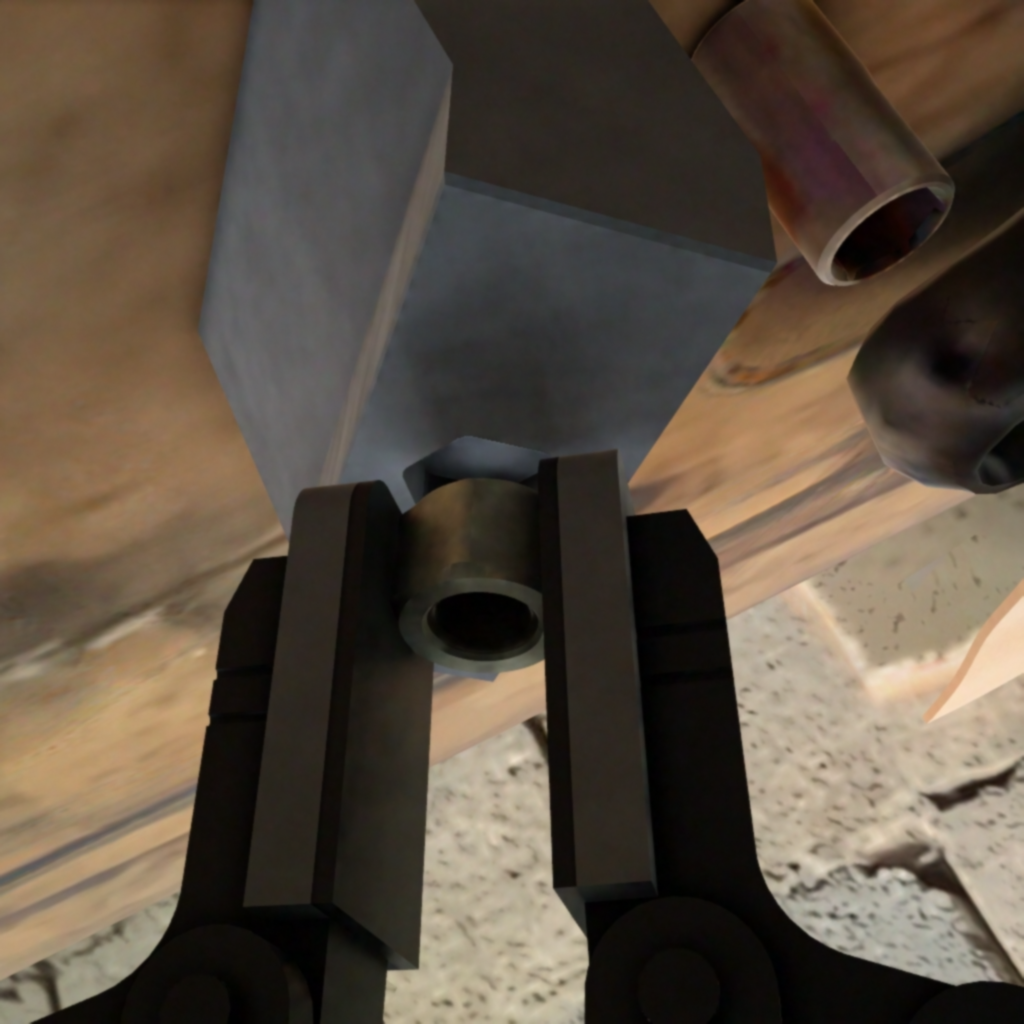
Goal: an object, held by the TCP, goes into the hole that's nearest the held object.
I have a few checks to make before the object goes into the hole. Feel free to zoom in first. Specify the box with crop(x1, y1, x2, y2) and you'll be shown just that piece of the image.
crop(220, 210, 680, 670)
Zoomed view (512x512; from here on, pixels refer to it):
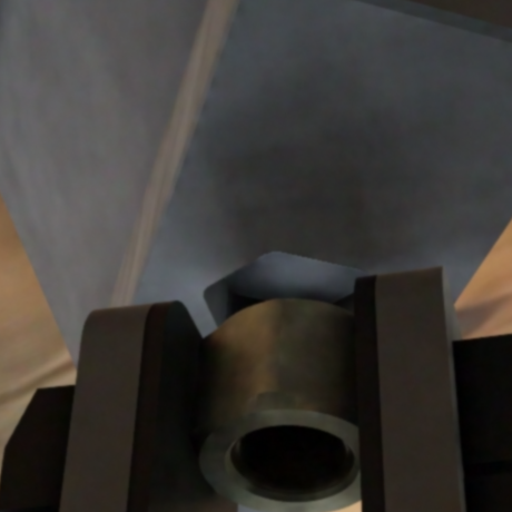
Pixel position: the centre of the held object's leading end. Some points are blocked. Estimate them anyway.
[297, 356]
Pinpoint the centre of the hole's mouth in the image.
[294, 310]
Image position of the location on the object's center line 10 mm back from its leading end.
[292, 454]
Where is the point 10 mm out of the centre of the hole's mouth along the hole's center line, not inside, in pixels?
[291, 400]
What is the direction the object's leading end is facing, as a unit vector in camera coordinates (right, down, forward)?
[0.03, -0.76, 0.64]
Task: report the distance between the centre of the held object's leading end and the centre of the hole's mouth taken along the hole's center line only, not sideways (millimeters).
11
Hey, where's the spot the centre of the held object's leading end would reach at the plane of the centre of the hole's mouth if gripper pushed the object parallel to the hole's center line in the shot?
[301, 254]
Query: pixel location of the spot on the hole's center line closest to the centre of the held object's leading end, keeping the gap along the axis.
[290, 409]
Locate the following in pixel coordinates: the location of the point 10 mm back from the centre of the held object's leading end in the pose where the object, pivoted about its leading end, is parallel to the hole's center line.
[293, 460]
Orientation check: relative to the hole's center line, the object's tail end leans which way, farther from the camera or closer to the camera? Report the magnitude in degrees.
4° closer
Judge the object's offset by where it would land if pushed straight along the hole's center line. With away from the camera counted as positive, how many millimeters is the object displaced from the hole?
-8 mm
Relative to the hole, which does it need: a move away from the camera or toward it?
away
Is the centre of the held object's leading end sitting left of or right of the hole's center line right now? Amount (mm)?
0 mm
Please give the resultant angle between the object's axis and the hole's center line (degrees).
5
